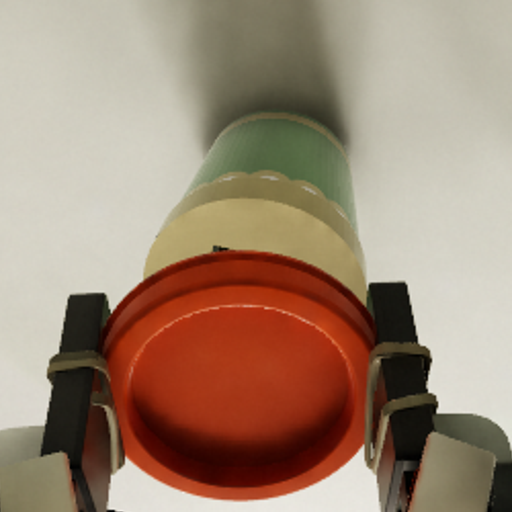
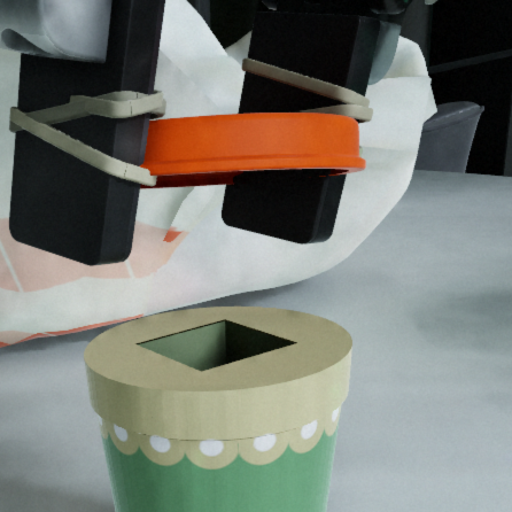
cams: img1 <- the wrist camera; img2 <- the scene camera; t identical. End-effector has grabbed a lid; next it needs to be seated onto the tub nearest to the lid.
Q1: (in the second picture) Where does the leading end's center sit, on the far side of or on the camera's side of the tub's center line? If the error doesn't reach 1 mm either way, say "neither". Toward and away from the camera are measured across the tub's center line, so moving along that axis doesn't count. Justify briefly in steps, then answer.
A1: The second picture: leading end at (201, 180), tub at (214, 343)
The first picture: leading end at (240, 377), tub at (253, 295)
Let g be the gap along the axis, d the offset away from the second picture's camera, and s the offset to the right in the second picture
s ≈ -1.4 mm
In the second picture it looks 27.1 mm out along the axis: 0.95 g + 0.31 d = 27.1
In the first picture it looks 14.7 mm out along the axis: 0.62 g - 0.62 d + 0.48 s = 14.7
Solving: g = 27.6 mm, d = 2.8 mm
Answer: Far side
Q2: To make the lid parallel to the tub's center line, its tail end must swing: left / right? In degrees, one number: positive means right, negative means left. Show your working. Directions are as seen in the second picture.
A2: Leading end at (201, 180)
10 mm back along its center line: (200, 116)
If it were straight, that would be at (199, 116)
The difference has a component of 1.7 px right
At about 6.24 px/mm, that's 1.7 / 6.24 = 0.3 mm
Its tail end leans asin(0.3 / 10) = 2° that way, so its leading end points left
Answer: -2
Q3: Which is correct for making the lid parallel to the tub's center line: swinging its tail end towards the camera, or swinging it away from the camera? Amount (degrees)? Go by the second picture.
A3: 11° towards
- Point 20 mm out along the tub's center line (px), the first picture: (239, 360)
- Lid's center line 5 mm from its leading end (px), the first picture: (240, 394)
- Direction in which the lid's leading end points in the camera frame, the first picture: [0.04, -0.55, 0.83]
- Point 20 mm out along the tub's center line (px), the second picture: (211, 229)
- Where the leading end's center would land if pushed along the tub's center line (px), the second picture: (206, 338)
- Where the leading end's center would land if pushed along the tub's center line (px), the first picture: (259, 284)
